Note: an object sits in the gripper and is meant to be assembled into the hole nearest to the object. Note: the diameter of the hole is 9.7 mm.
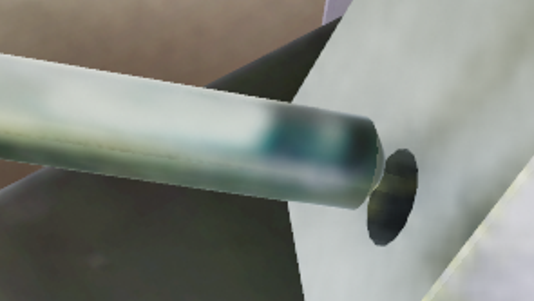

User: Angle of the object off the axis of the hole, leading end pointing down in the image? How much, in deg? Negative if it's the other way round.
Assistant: -7
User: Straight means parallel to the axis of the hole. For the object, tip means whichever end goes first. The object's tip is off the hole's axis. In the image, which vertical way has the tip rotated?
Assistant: Up
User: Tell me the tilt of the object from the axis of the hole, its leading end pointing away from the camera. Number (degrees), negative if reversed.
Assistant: -3
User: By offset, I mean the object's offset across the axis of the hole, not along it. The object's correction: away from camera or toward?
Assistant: Toward the camera.
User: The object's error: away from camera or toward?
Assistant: Away from the camera.
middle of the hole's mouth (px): (391, 197)
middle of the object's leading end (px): (377, 166)
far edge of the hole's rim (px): (370, 190)
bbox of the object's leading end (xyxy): [361, 126, 393, 206]
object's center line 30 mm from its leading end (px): (73, 118)
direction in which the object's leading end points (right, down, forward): [0.93, 0.09, 0.36]
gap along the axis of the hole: 2 mm
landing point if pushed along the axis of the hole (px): (393, 171)
